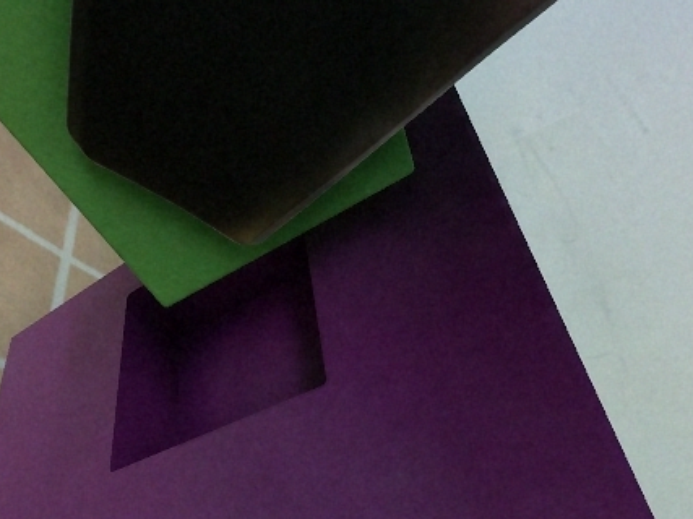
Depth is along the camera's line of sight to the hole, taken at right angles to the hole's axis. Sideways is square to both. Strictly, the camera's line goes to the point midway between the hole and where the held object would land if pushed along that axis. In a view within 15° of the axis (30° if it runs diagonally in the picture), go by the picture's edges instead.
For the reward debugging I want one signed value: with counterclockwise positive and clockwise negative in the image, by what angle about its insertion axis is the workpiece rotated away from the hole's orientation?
9°
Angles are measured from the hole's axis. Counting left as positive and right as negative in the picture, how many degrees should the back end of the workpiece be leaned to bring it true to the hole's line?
8°
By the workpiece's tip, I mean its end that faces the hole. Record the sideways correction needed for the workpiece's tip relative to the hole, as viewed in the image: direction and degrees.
Right, 8°
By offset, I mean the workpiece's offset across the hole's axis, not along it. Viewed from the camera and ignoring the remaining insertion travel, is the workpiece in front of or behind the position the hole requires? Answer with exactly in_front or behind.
behind
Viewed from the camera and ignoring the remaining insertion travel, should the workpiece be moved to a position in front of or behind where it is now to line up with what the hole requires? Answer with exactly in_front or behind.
in_front
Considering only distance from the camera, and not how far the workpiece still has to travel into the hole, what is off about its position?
It is too far from the camera
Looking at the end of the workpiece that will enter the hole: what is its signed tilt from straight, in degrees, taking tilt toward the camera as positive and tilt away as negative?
2°
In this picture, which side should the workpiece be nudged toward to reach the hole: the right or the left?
It should be nudged toward the left.
